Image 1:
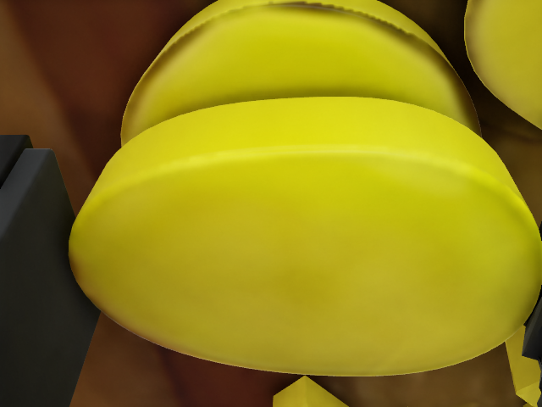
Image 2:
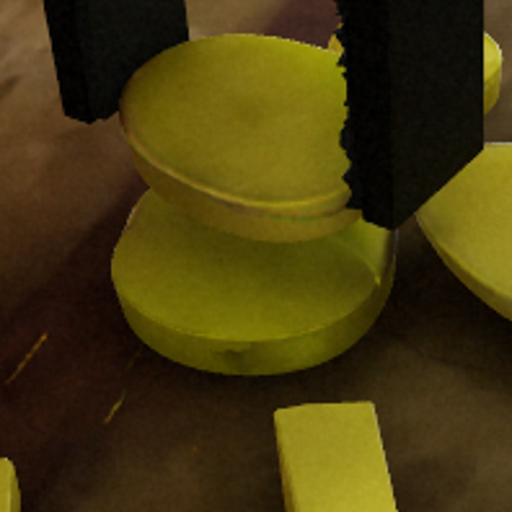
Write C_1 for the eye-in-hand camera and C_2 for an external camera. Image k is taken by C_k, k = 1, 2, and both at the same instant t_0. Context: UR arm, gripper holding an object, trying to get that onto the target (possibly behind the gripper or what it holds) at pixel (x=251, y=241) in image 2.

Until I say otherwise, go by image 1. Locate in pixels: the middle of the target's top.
(305, 177)
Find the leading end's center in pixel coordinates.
(305, 222)
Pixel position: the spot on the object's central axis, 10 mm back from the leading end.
(305, 283)
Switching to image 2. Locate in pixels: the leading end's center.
(261, 157)
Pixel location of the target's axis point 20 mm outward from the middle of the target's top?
(241, 154)
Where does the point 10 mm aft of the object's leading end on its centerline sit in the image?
(254, 114)
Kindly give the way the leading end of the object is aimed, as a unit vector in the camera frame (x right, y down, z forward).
[0.19, 0.68, 0.71]
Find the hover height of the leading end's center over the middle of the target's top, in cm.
1.6
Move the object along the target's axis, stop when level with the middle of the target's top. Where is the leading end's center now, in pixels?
(269, 227)
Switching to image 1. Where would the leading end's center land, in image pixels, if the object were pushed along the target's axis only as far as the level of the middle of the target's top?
(306, 150)
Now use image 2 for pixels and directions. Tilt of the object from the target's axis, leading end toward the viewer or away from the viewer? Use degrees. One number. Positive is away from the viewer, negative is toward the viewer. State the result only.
3.6
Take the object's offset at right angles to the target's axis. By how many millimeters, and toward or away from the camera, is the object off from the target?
4 mm away from the camera.
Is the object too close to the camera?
No.
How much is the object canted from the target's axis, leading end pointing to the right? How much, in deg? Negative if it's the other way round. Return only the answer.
2.5
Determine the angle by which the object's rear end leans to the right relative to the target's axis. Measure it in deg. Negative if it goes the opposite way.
-2.5
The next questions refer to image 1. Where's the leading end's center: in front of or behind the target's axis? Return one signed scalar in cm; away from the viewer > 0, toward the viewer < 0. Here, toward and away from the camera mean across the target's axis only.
-0.5
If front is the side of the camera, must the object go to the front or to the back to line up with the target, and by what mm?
To the back, 5 mm.
